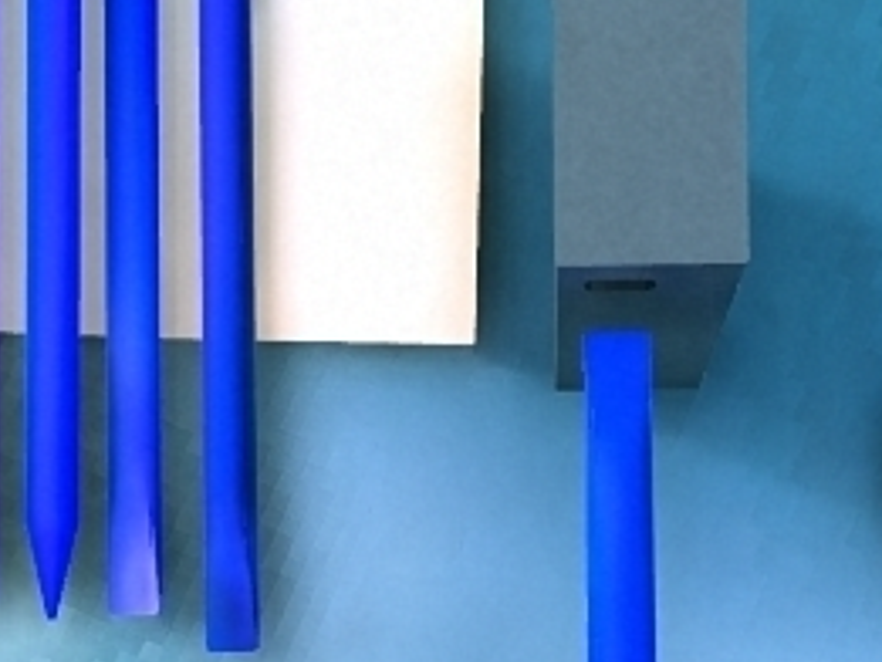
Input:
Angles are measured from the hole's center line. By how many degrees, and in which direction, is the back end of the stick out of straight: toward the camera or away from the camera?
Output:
13°, toward the camera

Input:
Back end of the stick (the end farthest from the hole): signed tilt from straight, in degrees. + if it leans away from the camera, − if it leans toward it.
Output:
-13°

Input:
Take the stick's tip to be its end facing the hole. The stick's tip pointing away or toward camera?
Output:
away
